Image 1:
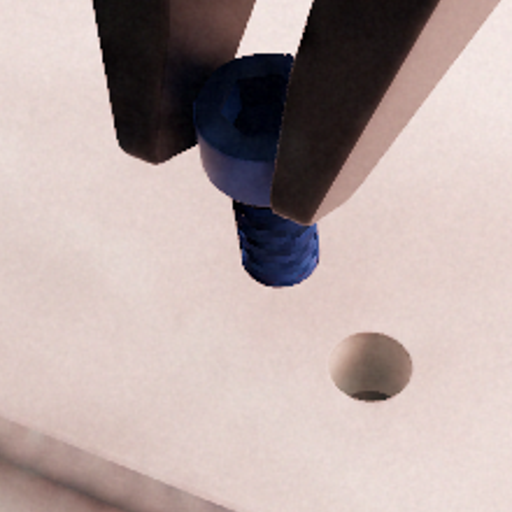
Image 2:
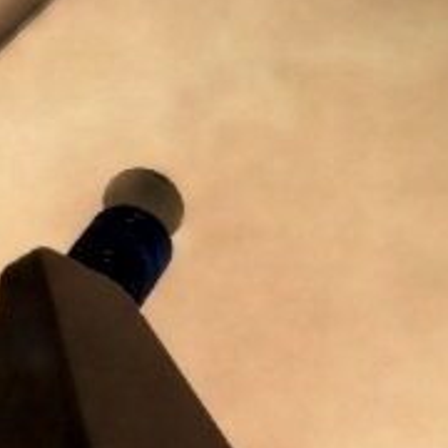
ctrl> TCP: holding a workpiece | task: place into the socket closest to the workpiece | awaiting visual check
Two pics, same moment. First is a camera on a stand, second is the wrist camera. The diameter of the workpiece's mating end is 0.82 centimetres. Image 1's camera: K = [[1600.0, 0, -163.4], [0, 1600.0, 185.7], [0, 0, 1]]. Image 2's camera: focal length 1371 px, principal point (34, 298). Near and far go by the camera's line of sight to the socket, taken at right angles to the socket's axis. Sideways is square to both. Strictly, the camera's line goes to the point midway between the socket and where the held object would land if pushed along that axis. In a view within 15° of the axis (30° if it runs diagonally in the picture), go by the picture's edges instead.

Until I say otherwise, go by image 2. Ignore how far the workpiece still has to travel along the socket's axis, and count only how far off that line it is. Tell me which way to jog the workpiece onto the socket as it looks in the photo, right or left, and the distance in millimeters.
Left, 0.8 millimeters

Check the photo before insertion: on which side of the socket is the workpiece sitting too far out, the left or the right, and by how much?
The right, 0.8 mm

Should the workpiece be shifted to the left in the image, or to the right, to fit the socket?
It should be shifted to the left.

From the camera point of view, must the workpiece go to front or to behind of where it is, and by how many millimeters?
To behind, 9.0 mm
